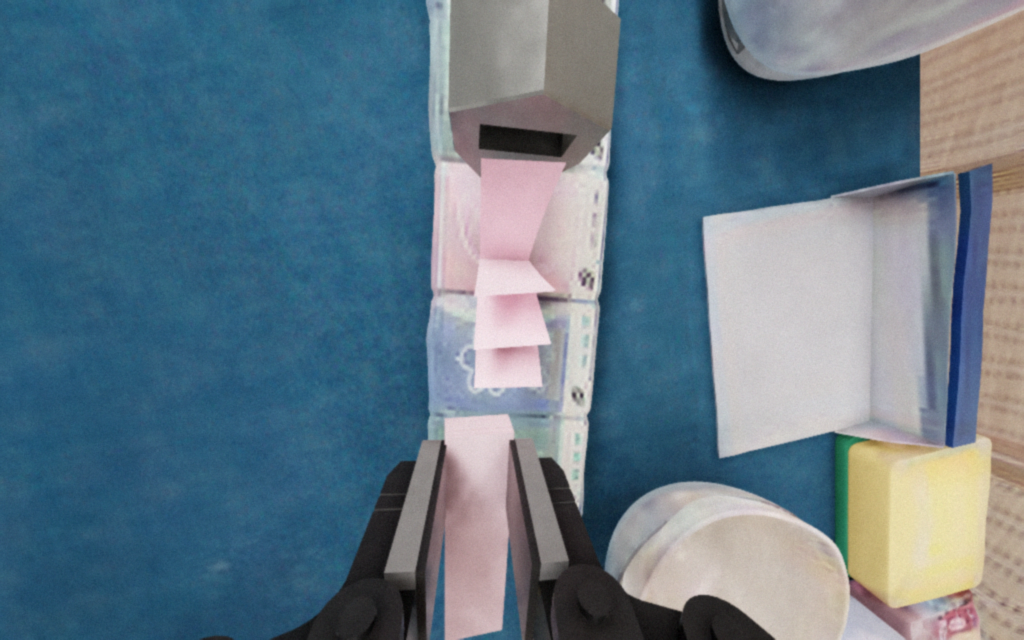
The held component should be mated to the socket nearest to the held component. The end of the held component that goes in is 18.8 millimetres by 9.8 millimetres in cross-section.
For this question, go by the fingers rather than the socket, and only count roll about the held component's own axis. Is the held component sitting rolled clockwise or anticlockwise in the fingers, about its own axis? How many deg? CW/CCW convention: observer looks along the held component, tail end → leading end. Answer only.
clockwise, 6°
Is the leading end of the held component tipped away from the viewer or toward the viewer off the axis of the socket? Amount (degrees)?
toward, 8°
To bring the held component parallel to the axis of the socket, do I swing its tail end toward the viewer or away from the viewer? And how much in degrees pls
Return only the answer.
toward, 8°
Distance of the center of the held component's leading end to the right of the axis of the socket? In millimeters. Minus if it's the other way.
-8.8
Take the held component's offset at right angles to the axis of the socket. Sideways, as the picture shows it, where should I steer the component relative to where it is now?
Further right
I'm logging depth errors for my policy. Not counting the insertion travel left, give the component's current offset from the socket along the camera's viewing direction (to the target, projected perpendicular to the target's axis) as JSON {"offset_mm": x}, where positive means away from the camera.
{"offset_mm": 4.9}
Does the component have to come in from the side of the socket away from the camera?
Yes
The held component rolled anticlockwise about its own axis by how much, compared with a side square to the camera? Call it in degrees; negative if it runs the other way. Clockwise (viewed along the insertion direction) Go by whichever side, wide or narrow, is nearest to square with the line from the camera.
-7
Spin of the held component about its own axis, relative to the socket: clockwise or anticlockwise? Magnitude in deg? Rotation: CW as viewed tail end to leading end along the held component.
clockwise, 5°
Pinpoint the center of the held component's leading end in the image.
(478, 425)
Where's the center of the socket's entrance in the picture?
(524, 142)
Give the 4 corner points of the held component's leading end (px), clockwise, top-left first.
(444, 418), (508, 414), (514, 432), (444, 438)
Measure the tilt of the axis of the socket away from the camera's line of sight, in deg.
67°
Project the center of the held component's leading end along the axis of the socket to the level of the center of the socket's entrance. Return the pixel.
(488, 148)
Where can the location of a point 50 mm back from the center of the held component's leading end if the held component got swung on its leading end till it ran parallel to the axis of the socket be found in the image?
(473, 582)
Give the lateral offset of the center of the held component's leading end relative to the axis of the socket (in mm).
10.1 mm
